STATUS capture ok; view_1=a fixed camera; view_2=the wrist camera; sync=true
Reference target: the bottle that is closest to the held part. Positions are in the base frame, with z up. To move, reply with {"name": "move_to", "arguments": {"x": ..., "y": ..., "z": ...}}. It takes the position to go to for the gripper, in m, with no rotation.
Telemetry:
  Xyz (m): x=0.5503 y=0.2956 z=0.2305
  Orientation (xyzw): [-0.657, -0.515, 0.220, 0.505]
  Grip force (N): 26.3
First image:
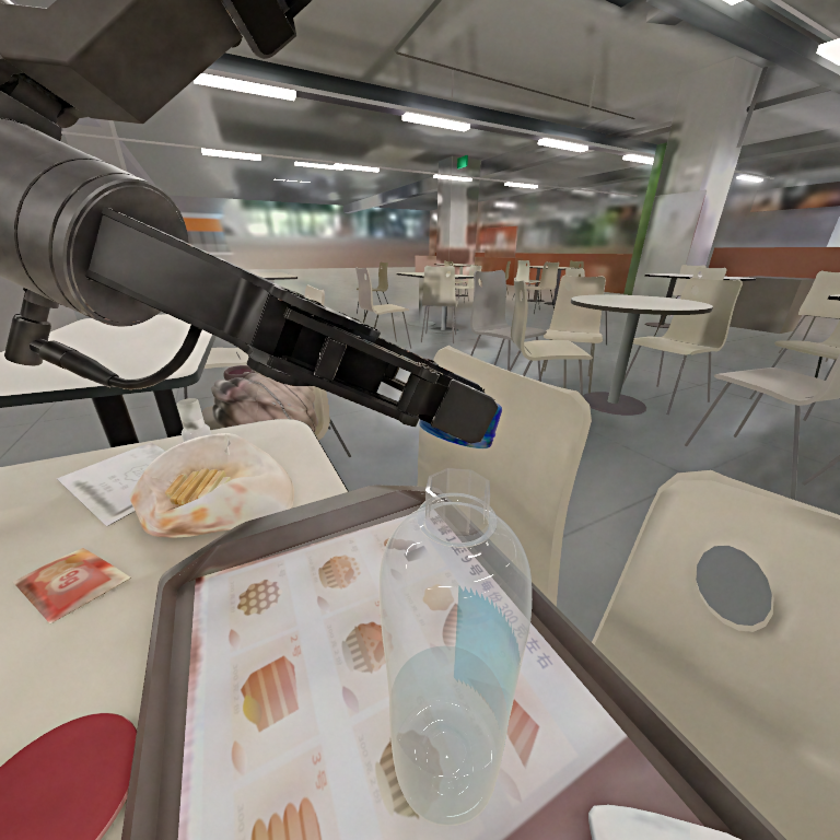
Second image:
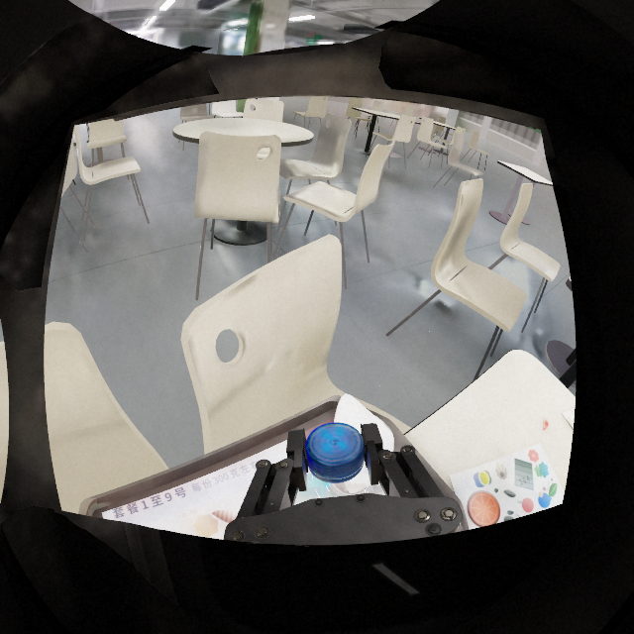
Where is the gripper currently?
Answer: x=0.5503 y=0.2956 z=0.2305
